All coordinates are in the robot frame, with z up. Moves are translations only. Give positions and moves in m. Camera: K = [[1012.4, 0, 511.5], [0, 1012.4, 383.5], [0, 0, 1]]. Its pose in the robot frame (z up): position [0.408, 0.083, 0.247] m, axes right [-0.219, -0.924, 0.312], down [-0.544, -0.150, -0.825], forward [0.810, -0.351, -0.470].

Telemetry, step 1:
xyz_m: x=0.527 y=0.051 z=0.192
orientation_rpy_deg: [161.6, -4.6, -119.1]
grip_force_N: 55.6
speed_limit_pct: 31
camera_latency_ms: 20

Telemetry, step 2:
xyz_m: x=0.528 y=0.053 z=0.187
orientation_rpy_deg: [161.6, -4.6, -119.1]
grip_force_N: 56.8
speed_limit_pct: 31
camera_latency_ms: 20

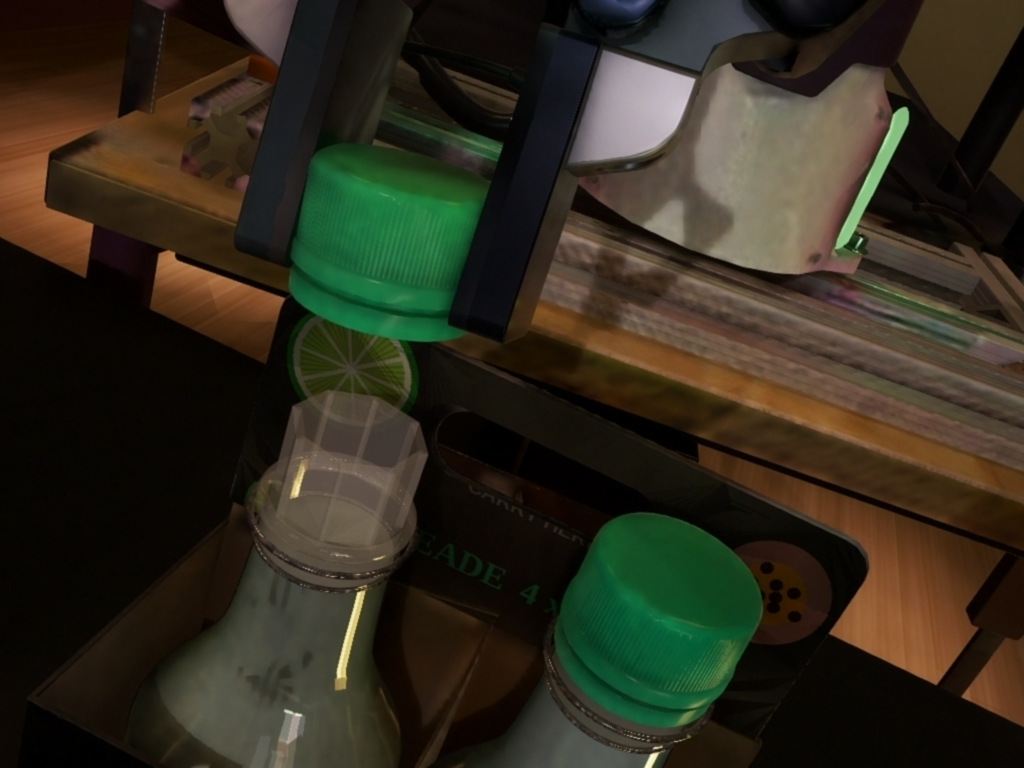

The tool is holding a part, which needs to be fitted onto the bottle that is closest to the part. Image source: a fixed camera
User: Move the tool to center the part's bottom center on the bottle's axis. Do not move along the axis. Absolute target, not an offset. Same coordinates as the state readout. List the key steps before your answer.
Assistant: Now at x=0.528 y=0.053 z=0.187
Move by x=0.003 y=-0.003 z=0.000
x: 0.528 + 0.003 = 0.531
y: 0.053 - 0.003 = 0.050
z: 0.187 + 0.000 = 0.187
Final answer: x=0.531 y=0.050 z=0.187
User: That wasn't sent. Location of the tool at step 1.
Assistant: x=0.527 y=0.051 z=0.192
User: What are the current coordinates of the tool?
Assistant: x=0.528 y=0.053 z=0.187
